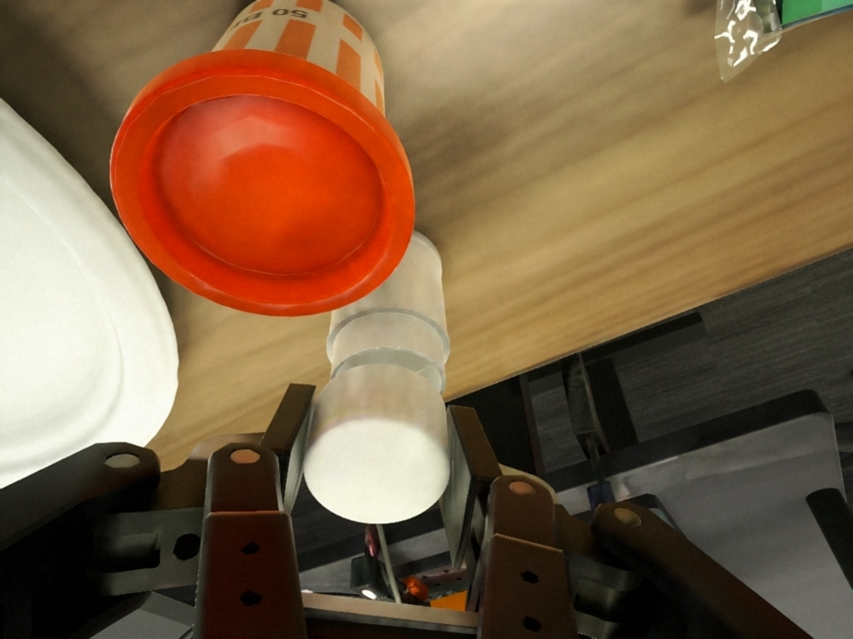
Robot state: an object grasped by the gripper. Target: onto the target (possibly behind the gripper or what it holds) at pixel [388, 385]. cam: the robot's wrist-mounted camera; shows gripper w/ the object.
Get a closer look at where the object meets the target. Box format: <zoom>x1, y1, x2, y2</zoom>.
<zoom>280, 310, 510, 540</zoom>
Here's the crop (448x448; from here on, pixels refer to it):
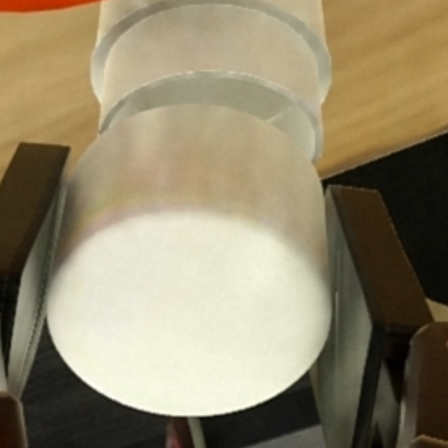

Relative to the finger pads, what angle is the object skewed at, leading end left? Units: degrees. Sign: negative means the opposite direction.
0

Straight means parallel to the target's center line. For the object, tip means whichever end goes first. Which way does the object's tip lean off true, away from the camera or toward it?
Away

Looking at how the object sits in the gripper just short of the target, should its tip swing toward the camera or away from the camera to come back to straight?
Its tip should swing 15° toward the camera.

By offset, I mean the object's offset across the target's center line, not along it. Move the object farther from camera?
No

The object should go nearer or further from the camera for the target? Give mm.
Nearer, 2 mm.

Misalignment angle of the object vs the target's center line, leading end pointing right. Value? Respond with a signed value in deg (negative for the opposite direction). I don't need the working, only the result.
1

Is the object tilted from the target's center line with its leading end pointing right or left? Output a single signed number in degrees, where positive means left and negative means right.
-1

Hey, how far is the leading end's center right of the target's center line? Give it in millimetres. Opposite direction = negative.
-2
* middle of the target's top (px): [210, 146]
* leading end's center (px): [195, 208]
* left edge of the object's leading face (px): [65, 205]
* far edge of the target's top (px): [208, 213]
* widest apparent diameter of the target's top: 226 px
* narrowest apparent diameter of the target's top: 141 px
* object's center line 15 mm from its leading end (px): [190, 292]
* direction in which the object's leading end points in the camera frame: [-0.03, -0.51, 0.86]
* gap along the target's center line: 9 mm
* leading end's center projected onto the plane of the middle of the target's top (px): [197, 153]
